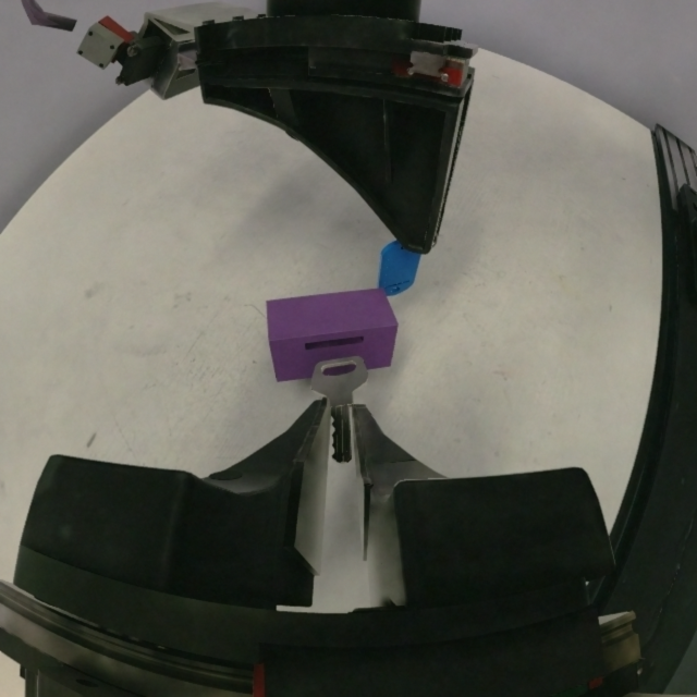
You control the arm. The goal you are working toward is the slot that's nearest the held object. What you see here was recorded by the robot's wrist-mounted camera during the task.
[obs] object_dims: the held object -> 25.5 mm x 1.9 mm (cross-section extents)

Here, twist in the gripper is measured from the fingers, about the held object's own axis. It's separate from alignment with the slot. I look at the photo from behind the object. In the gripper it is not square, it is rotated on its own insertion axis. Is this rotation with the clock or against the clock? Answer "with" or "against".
against
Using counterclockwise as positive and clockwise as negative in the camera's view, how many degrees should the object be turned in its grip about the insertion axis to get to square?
-10°
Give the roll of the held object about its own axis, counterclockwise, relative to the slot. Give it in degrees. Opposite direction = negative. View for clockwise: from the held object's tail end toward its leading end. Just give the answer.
13
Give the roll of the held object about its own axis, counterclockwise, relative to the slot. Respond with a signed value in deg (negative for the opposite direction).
13
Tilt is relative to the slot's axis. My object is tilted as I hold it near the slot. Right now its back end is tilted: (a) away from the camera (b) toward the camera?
b
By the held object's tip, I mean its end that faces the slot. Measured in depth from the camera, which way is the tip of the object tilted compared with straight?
Away from the camera
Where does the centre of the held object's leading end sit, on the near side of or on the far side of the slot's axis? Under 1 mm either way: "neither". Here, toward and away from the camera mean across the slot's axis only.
Near side
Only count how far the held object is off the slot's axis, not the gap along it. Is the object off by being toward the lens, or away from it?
Toward the lens, 2.0 mm.
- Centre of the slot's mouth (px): [334, 342]
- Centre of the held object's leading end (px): [339, 359]
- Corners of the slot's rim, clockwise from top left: [304, 343], [363, 335], [363, 342], [305, 349]
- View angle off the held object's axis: 49°
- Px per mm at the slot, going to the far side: 1.4
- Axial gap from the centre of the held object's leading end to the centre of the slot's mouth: 12.4 mm
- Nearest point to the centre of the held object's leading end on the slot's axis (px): [339, 362]
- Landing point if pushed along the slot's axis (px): [334, 340]
